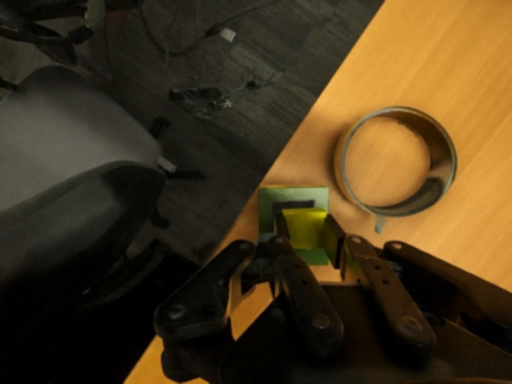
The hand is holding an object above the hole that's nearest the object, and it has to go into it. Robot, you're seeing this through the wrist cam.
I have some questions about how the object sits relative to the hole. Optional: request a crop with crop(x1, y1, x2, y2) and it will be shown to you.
crop(230, 160, 350, 280)
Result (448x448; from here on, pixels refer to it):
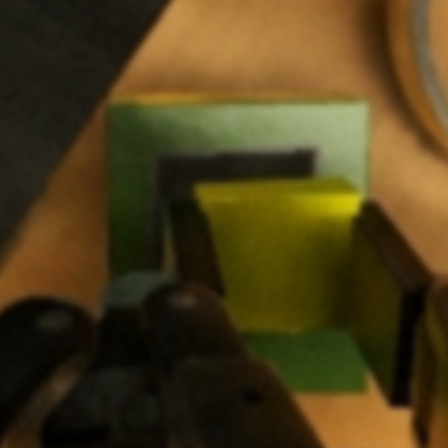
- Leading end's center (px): (262, 241)
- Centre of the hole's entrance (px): (231, 221)
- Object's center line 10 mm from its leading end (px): (271, 256)
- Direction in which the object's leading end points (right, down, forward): [0.02, -0.16, 0.99]
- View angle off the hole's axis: 13°
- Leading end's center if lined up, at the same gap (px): (233, 226)
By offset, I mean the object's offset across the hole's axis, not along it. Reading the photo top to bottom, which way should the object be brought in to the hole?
Toward the top
